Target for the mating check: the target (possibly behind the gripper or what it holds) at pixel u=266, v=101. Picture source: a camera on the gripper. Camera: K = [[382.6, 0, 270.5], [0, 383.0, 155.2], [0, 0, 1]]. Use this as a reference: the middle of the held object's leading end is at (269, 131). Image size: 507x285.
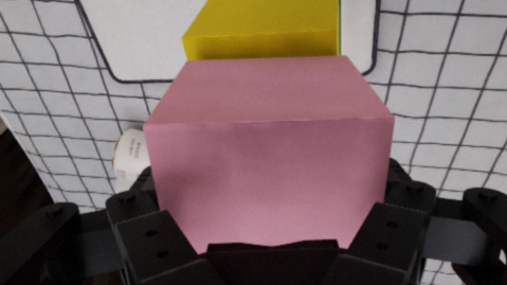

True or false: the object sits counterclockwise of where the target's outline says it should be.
False.
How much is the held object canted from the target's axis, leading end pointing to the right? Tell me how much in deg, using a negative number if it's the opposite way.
-6
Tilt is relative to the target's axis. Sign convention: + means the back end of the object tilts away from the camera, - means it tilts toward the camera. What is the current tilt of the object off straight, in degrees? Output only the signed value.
-16
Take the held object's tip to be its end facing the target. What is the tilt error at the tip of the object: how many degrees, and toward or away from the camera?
16° away from the camera
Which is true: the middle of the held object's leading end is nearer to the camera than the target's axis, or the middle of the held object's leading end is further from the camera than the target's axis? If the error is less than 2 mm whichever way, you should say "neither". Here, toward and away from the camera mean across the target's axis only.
further
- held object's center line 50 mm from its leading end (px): (271, 189)
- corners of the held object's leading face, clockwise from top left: (186, 60), (347, 54), (338, 190), (204, 195)
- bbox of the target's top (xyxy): [179, 28, 338, 155]
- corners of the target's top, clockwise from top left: (179, 37), (338, 28), (338, 155), (213, 154)
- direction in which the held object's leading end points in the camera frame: [-0.02, -0.47, 0.88]
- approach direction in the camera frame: [0.14, -0.67, 0.73]
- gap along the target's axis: 16 mm
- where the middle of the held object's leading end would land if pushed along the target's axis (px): (273, 111)
